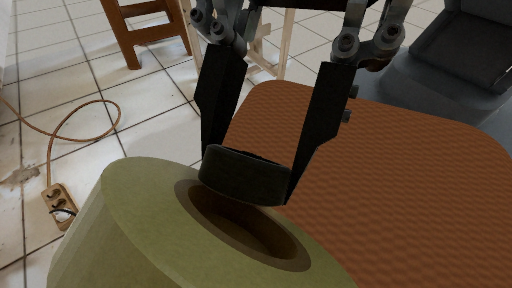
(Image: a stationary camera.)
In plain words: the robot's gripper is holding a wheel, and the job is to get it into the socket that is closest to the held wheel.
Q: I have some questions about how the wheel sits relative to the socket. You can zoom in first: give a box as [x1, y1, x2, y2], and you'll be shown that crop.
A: [100, 48, 340, 288]
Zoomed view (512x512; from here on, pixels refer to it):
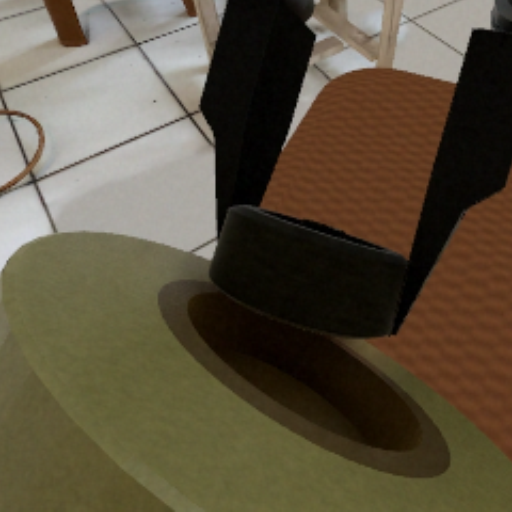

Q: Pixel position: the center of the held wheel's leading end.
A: (298, 308)

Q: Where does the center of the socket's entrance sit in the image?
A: (306, 359)

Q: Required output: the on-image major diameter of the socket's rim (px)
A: 271 px

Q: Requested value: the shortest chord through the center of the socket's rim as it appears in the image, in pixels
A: 80 px

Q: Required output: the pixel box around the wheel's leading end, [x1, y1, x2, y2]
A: [212, 279, 381, 346]

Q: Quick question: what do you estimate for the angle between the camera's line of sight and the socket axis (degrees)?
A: 74 degrees

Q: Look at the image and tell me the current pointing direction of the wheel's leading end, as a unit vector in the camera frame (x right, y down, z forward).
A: [-0.30, 0.95, -0.02]

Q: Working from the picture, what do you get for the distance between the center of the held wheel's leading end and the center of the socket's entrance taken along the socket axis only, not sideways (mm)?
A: 3.5 mm

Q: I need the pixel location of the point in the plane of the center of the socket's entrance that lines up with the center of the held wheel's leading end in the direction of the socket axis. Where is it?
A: (290, 323)

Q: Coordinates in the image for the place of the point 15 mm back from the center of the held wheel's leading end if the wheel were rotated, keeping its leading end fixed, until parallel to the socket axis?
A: (331, 248)

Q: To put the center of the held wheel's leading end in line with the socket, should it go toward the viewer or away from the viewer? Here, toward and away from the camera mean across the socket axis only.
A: Toward

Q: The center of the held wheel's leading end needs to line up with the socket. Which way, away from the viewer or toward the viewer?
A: Toward

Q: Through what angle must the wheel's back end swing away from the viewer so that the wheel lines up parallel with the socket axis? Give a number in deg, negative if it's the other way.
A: 3

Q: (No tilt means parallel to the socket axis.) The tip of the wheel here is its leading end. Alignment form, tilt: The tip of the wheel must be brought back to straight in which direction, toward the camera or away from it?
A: The tip must be brought back 3° toward the camera.

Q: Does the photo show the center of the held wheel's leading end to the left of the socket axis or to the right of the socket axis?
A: Left
